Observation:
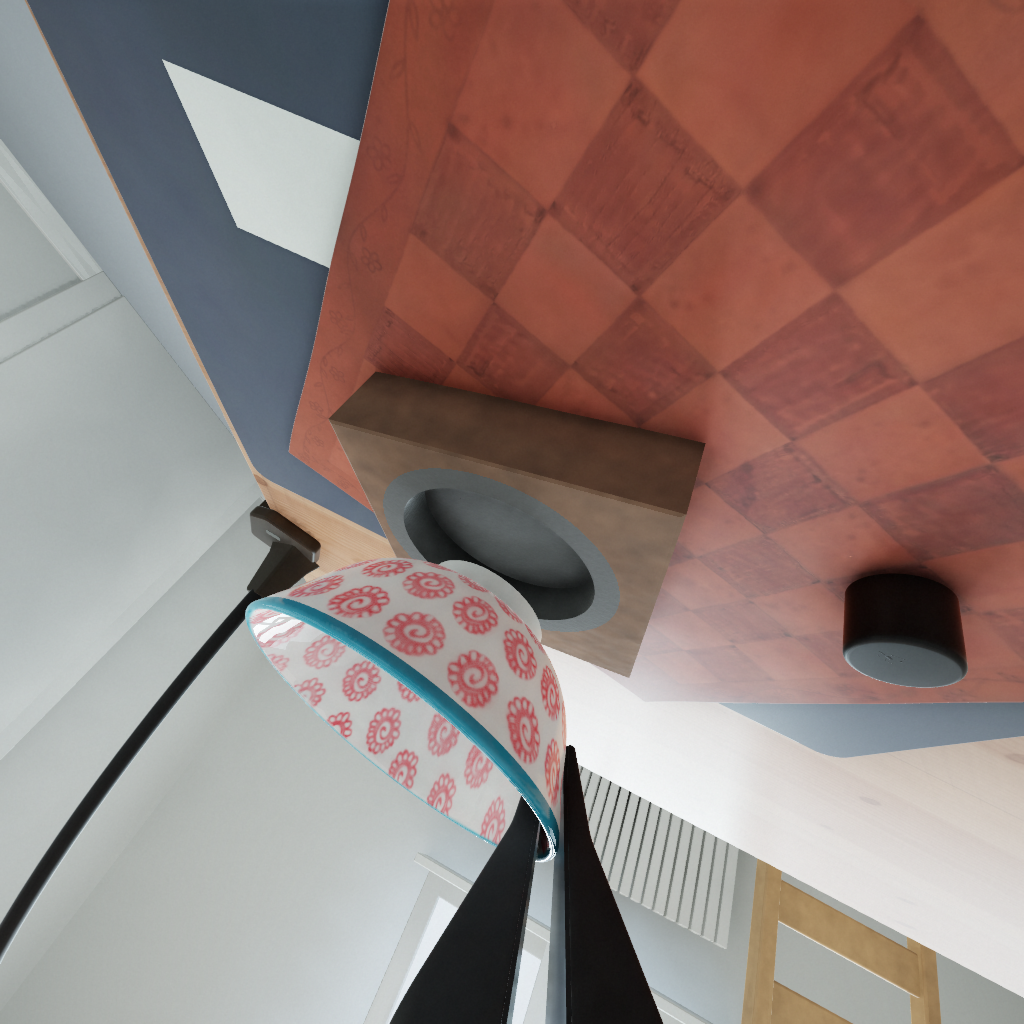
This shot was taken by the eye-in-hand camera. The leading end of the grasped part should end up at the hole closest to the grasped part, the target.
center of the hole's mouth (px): (494, 561)
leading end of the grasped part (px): (486, 606)
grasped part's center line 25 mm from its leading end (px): (449, 656)
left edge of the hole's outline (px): (403, 513)
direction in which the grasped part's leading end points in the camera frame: [0.50, -0.59, 0.63]
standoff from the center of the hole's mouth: 16.4 mm
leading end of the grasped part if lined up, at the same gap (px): (476, 595)
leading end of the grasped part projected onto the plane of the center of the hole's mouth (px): (503, 573)
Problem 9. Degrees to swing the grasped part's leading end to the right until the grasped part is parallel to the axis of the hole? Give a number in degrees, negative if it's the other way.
-9
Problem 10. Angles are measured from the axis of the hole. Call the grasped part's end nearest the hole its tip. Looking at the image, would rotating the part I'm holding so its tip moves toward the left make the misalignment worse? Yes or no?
No
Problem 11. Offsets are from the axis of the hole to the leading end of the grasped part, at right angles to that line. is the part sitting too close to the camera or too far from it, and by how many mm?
too far from the camera, 5.1 mm
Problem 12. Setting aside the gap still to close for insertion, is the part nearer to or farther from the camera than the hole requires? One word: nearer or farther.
farther
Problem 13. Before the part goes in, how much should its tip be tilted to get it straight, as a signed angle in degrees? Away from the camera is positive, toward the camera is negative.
-6°
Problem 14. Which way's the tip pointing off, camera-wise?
Away from the camera.
